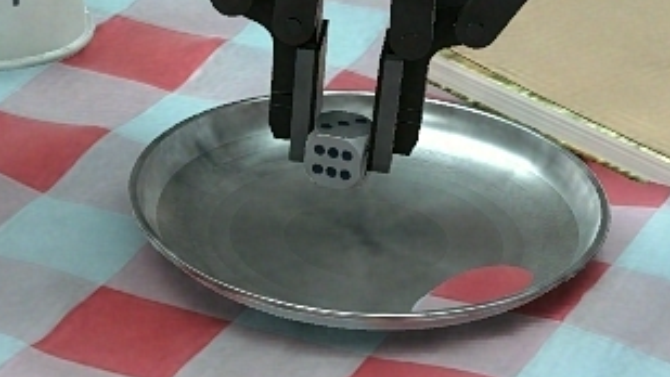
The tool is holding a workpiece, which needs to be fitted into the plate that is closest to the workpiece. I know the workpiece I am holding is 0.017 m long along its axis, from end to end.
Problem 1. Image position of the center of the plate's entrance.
[370, 198]
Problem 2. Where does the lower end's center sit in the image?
[338, 176]
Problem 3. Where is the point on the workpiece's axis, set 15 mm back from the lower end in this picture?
[343, 129]
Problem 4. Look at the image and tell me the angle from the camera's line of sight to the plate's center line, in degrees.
62 deg
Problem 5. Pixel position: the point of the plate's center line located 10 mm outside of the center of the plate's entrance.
[372, 167]
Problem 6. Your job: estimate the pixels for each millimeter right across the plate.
3.5
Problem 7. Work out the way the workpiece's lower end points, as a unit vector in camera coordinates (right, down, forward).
[-0.11, 0.87, 0.49]
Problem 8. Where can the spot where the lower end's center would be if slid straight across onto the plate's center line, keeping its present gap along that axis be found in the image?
[370, 189]
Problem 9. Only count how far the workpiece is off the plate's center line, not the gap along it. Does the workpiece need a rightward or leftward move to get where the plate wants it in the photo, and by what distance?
Rightward, 9 mm
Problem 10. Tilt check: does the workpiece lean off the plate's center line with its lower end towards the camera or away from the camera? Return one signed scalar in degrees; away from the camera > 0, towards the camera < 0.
1
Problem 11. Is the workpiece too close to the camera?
No.
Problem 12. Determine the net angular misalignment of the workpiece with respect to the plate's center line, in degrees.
1 deg
